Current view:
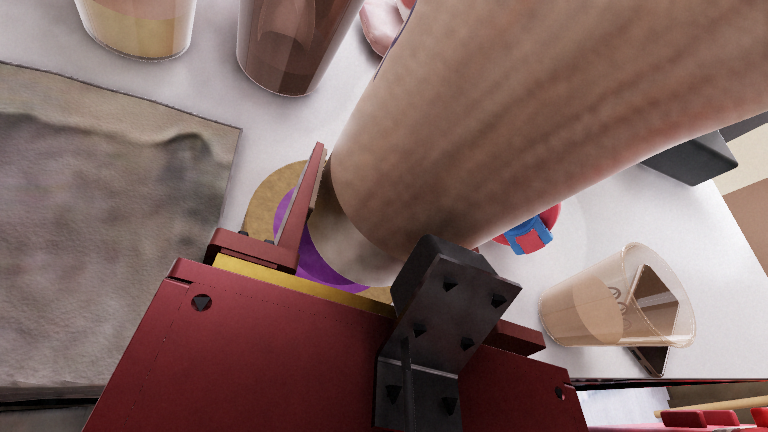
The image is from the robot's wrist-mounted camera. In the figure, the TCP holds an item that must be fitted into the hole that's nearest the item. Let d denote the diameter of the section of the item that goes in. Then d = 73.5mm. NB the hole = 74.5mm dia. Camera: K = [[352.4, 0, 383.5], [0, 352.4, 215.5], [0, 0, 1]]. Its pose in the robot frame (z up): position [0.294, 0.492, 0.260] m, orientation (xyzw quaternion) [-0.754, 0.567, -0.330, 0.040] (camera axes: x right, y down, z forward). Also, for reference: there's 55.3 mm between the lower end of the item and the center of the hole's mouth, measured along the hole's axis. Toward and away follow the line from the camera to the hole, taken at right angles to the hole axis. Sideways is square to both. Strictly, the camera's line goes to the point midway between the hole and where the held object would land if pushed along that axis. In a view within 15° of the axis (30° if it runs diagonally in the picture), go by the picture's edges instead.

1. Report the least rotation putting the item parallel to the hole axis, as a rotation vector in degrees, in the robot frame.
[0, 0, 0]
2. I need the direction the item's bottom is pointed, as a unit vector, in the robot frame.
[0.00, 0.01, -1.00]
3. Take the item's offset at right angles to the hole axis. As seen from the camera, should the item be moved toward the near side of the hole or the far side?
far
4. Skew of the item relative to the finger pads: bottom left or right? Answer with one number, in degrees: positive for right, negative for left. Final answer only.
0
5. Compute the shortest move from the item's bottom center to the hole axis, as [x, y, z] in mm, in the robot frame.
[20.0, 1.8, 0.0]
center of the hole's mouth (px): x=337, y=232
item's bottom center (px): x=369, y=224
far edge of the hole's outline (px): x=367, y=202
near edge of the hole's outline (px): x=302, y=269
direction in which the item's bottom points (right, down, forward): [-0.46, 0.43, 0.78]
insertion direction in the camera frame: [-0.45, 0.43, 0.78]
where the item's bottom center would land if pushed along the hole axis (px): x=334, y=259
